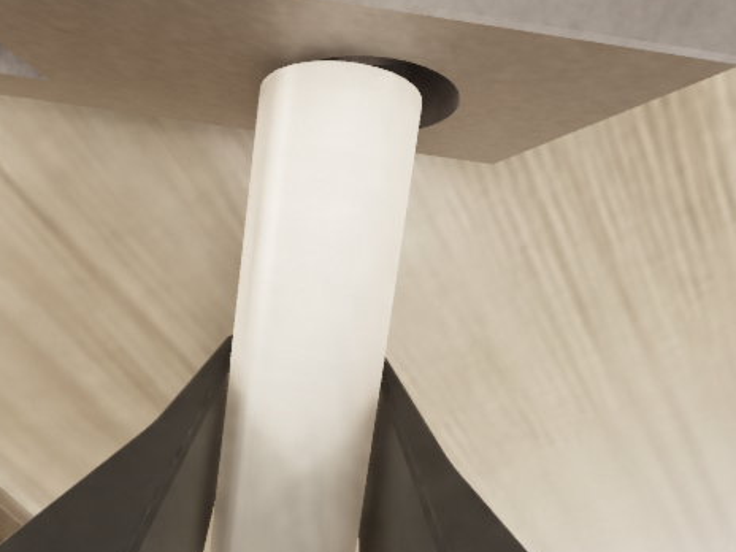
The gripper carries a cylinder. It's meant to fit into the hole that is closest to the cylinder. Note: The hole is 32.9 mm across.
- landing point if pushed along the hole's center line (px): x=339, y=96
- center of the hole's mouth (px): x=364, y=103
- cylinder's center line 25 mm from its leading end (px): x=321, y=237
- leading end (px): x=339, y=101
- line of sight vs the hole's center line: 68.3°
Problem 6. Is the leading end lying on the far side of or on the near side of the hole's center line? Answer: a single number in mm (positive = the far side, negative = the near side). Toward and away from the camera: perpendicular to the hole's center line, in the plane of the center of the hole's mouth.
-1.9
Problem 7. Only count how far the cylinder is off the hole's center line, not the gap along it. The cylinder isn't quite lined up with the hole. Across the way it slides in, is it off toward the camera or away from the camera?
toward
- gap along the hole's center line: 0.9 mm
